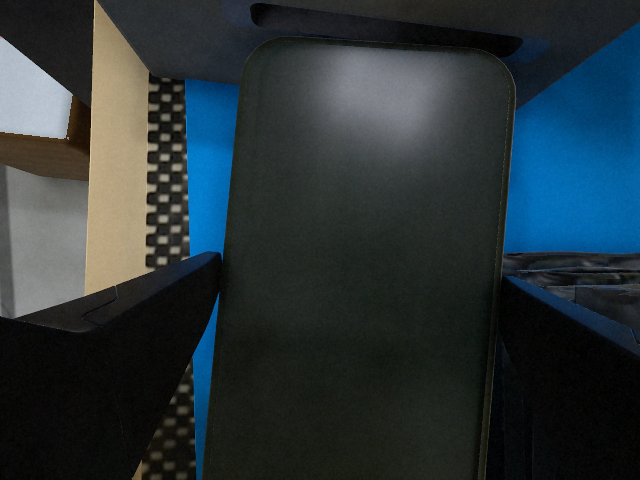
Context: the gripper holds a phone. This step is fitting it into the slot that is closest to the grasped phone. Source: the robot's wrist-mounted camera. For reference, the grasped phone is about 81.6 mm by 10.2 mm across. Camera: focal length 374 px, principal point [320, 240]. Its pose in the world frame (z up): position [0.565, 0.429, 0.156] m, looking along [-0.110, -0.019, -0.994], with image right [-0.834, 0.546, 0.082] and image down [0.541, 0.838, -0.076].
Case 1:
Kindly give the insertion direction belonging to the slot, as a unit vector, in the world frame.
[-0.62, -0.78, 0.00]
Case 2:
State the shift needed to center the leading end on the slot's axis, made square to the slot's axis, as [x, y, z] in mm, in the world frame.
[-1.6, 1.2, 0.5]
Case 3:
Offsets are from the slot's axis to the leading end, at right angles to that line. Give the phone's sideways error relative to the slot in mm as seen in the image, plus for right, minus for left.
-2 mm
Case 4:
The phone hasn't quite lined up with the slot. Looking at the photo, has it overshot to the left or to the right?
It has overshot to the left.
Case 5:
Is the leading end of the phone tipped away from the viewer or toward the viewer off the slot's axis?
Toward
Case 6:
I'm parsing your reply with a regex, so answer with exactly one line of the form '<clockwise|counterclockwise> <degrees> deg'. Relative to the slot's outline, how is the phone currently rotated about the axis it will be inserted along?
counterclockwise 6 deg
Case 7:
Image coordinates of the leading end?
[378, 46]
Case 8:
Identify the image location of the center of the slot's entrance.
[386, 32]
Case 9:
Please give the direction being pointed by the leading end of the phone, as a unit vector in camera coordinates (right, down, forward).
[0.09, -1.00, 0.02]
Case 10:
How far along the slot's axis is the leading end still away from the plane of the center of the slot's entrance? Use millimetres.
5 mm
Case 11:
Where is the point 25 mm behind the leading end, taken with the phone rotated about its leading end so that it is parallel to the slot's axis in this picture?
[372, 126]
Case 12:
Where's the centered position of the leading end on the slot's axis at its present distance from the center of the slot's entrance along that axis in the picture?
[385, 46]
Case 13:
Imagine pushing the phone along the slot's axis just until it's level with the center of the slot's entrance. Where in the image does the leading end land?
[380, 32]
